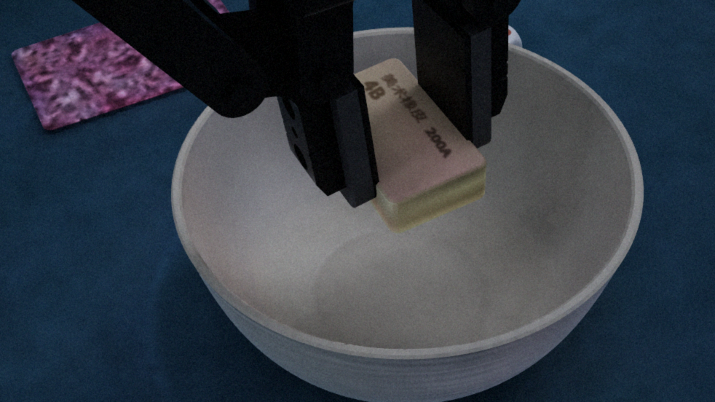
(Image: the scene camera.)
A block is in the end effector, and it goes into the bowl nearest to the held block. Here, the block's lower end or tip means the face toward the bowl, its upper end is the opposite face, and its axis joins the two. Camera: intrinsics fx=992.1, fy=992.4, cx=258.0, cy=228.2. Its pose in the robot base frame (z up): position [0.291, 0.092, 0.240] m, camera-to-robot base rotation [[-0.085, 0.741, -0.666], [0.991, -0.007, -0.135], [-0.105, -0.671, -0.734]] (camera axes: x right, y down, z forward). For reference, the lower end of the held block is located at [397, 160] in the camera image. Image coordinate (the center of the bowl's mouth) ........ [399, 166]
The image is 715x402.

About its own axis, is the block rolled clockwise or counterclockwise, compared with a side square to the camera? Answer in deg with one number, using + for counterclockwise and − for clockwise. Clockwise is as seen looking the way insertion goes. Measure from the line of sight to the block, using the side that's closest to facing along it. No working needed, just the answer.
27
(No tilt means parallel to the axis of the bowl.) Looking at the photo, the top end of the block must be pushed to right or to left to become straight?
right
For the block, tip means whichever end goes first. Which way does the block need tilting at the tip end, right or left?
Left
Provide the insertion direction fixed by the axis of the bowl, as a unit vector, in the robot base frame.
[0.00, 0.00, -1.00]
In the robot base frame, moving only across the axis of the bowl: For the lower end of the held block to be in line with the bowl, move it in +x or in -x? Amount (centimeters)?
0.0 cm
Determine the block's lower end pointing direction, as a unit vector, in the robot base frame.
[-0.10, 0.04, -0.99]
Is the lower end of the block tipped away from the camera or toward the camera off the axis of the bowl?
Away
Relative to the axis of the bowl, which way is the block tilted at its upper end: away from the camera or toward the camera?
Toward
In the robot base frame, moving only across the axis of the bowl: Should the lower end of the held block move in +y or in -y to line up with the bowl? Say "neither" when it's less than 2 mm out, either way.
neither
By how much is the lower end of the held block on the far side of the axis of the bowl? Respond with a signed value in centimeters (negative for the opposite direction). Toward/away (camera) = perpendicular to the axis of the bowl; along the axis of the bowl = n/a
0.0
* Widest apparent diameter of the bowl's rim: 451 px
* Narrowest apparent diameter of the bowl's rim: 315 px
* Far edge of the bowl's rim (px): [399, 31]
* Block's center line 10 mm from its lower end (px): [395, 133]
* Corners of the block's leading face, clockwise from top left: [313, 126], [398, 87], [488, 196], [395, 241]
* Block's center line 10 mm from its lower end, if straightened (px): [397, 130]
